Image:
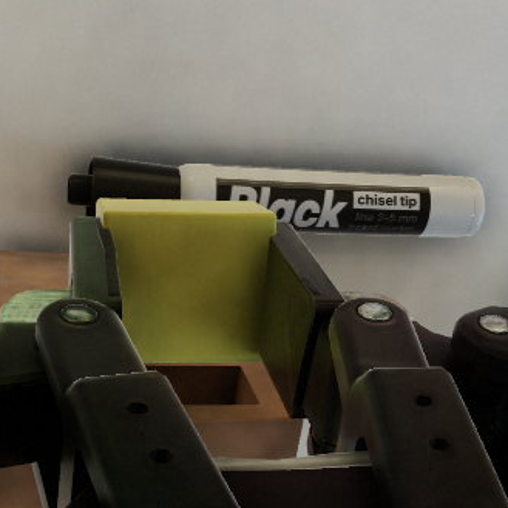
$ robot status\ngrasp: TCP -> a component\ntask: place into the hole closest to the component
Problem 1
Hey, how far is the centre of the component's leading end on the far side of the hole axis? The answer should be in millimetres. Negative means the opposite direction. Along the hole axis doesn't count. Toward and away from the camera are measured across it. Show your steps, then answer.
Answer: Leading end at (174, 350), hole at (170, 384)
Gap along the axis ≈ 10.4 mm
Pushed straight in, it lands at (168, 397)
Its miss has a component of 12.8 px towards the camera
Scale that way ≈ 2.27 px/mm
Offset = 12.8 / 2.27 = 5.6 mm
Final answer: -5.6
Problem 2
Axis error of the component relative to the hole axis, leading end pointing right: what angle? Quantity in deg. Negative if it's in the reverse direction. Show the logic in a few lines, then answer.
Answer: Leading end at (174, 350)
20 mm back along its center line: (182, 249)
If it were straight, that would be at (186, 253)
The difference has a component of 4.5 px left
At about 5.32 px/mm, that's 4.5 / 5.32 = 0.8 mm
Its back end leans asin(0.8 / 20) = 2° that way, so its leading end points right
Final answer: 2
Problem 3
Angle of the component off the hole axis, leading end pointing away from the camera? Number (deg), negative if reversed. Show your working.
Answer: If it were straight, the component would be seen about 65° from end-on
It's seen about 72° from end-on
Its back end leans 72 - 65 = 7° away from the camera, so its leading end points towards the camera
Final answer: -7
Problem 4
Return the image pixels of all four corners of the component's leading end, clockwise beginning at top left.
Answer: (89, 337), (245, 337), (265, 362), (95, 363)
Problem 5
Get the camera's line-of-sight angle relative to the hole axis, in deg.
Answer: 63°
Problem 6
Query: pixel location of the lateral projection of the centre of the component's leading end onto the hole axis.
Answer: (175, 338)
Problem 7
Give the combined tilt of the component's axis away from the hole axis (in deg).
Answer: 7°
